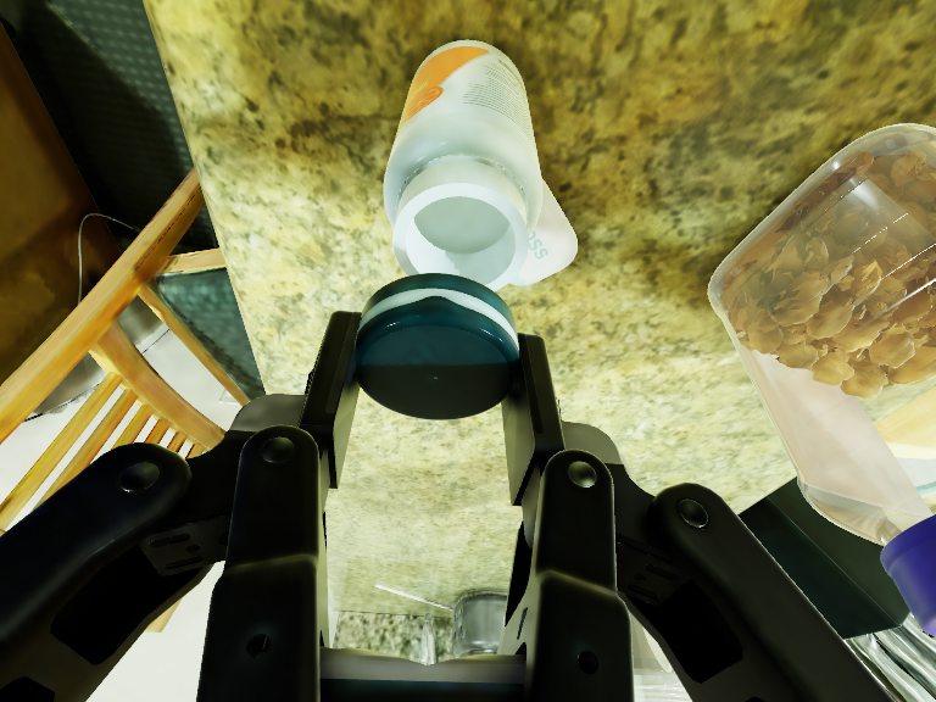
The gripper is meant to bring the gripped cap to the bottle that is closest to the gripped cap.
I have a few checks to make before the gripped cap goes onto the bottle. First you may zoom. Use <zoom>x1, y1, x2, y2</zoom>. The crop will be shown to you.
<zoom>270, 60, 640, 430</zoom>
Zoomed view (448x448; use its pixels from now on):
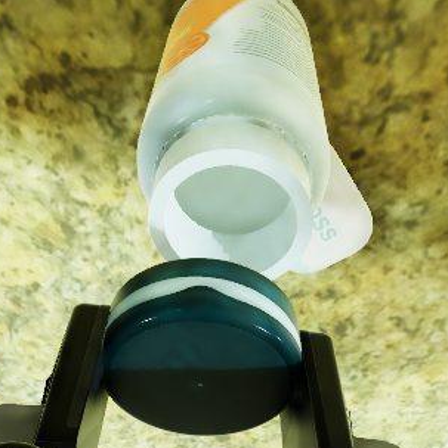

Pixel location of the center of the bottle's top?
x=230, y=227

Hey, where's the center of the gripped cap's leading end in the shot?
x=204, y=331

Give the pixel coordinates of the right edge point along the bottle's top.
x=312, y=235

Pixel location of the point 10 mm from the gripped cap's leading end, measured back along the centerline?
x=201, y=366

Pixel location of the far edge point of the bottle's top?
x=224, y=288

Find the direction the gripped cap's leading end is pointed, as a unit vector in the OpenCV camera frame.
[0.01, -0.75, 0.66]

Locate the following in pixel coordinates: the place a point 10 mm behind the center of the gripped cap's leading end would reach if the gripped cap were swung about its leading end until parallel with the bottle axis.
x=200, y=366

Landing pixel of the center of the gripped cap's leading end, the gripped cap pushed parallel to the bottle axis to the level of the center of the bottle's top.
x=211, y=257

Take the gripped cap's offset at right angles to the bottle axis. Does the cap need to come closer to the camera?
Yes.

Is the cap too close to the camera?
No.

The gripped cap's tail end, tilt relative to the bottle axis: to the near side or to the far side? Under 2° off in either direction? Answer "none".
none

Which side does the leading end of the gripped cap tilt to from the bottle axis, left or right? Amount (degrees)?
Left, 1°

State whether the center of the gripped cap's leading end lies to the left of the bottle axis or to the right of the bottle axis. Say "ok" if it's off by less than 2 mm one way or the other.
Left

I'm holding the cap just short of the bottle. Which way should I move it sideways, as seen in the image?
Right.
